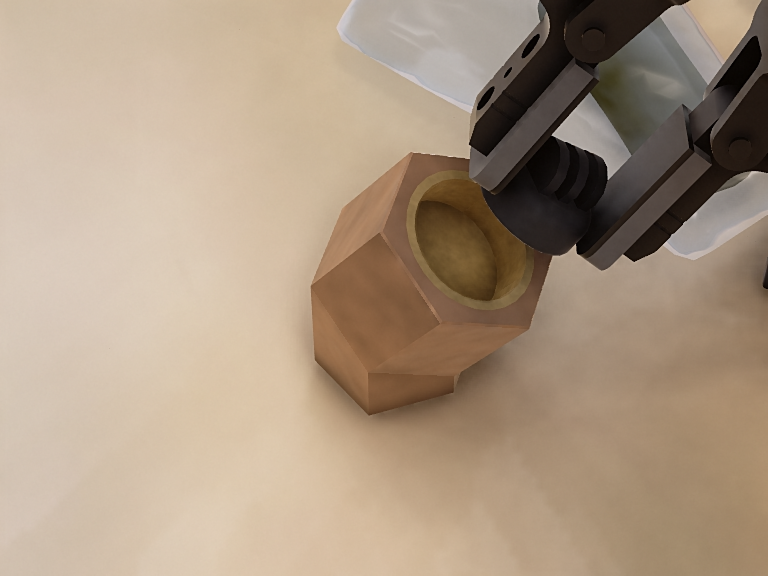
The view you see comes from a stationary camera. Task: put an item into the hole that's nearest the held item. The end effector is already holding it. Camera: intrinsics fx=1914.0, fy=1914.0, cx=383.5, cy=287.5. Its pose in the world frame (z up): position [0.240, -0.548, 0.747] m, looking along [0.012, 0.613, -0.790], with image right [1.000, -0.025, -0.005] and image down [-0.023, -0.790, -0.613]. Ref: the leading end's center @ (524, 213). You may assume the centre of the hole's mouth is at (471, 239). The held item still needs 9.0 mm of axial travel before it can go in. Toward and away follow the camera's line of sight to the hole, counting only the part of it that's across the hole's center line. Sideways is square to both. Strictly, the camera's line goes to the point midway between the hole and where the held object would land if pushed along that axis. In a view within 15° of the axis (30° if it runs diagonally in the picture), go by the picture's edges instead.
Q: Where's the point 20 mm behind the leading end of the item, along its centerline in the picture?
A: (579, 155)
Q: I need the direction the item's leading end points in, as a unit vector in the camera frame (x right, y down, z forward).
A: [-0.59, 0.65, 0.48]
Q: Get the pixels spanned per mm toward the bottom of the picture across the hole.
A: 4.3
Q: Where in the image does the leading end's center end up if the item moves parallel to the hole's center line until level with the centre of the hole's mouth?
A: (502, 229)
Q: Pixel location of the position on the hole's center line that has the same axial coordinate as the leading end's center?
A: (492, 223)
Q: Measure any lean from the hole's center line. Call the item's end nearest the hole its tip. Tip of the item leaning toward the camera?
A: Yes
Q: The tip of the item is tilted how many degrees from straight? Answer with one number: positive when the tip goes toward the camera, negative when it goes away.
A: +22°
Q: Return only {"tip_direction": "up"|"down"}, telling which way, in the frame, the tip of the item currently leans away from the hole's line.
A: {"tip_direction": "down"}
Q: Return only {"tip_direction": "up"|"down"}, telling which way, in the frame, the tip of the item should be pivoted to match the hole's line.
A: {"tip_direction": "up"}
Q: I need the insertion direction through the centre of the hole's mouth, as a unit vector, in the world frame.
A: [-0.51, 0.20, -0.84]
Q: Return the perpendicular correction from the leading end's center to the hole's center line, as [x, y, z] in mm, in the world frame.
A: [-7.7, -5.6, 3.4]
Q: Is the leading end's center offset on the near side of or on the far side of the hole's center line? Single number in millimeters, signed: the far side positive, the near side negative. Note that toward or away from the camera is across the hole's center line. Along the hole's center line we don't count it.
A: +9.9
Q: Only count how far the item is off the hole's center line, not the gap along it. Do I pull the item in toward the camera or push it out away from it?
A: Pull it in toward the camera, 9.9 mm.
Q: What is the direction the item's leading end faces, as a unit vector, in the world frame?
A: [-0.60, -0.20, -0.77]
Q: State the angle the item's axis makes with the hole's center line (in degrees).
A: 24°
